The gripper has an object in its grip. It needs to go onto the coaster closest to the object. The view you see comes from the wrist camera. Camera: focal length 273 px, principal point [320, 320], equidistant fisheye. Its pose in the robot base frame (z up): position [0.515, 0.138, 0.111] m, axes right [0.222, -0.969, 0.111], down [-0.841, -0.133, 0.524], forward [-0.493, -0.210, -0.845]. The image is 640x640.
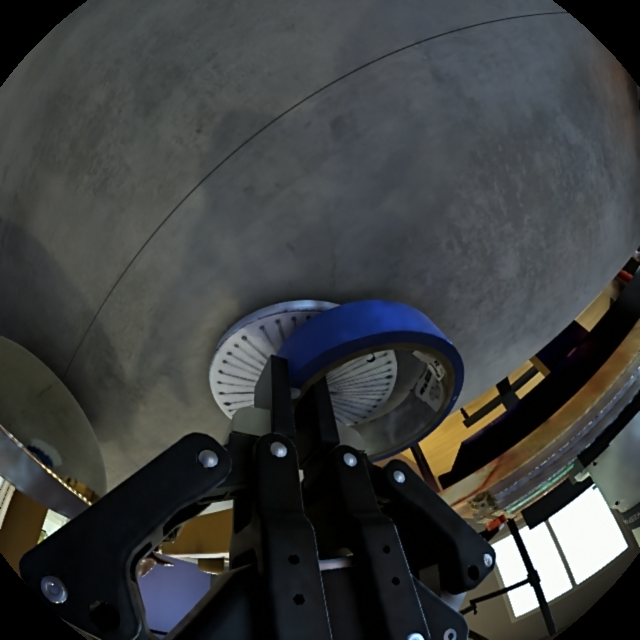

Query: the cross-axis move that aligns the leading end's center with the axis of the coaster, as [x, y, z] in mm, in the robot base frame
[-14.3, 25.9, 0.0]
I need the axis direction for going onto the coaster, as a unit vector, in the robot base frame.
[0.00, 0.00, -1.00]
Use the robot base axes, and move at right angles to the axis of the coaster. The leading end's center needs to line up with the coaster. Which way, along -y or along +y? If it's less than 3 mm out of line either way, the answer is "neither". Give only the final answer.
+y
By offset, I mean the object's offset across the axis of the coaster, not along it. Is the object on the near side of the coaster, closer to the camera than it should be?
Yes
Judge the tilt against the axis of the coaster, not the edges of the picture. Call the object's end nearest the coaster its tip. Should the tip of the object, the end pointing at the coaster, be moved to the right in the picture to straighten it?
Yes
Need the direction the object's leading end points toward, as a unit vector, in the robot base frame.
[-0.03, 0.05, -1.00]
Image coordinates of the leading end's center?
[359, 380]
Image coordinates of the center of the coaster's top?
[304, 391]
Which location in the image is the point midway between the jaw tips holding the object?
[287, 378]
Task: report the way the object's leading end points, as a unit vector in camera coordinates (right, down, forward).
[-0.17, -0.50, 0.85]
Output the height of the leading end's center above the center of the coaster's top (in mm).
4
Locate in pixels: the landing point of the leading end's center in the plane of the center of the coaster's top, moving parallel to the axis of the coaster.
[357, 376]
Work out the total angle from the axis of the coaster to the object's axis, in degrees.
3.4
